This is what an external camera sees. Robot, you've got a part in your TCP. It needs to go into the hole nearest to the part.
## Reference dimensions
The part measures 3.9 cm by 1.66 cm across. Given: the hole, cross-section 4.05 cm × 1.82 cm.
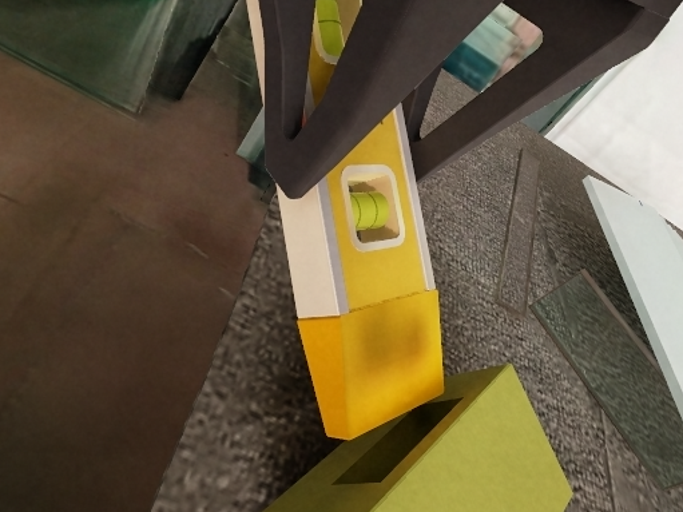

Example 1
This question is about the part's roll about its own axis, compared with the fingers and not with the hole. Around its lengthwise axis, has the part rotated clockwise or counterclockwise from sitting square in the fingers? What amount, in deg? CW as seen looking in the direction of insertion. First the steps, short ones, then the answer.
Across its leading end, its midline runs from [337, 439] to [433, 392]
Square in the fingers, that would run from [335, 439] to [435, 392]
So it's rolled about 2° counterclockwise
=> Counterclockwise, 2 degrees

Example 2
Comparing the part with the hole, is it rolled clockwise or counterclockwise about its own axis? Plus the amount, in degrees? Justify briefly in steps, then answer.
Across its leading end, its midline runs from [337, 439] to [433, 392]
Matched to the hole, that would run from [339, 440] to [431, 392]
So it's rolled about 3° clockwise
=> Clockwise, 3 degrees

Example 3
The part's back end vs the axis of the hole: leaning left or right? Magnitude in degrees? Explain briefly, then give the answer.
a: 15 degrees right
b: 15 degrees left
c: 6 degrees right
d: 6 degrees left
Leading end at [390, 413]
50 mm back along its center line: [358, 231]
If it were straight, that would be at [313, 244]
The difference has a component of 46.4 px right
At about 3.61 px/mm, that's 46.4 / 3.61 = 12.9 mm
Its back end leans asin(12.9 / 50) = 15° that way, so its leading end points left
=> a

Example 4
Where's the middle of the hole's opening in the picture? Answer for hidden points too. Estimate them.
[401, 438]

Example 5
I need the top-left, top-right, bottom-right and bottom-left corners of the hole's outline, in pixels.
[330, 485], [417, 405], [463, 397], [380, 482]

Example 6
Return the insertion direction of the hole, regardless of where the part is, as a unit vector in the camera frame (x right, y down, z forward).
[0.42, 0.90, -0.08]

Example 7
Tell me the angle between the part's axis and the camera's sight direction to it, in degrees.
74 degrees

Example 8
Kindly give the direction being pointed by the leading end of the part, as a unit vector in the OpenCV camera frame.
[0.17, 0.98, -0.09]
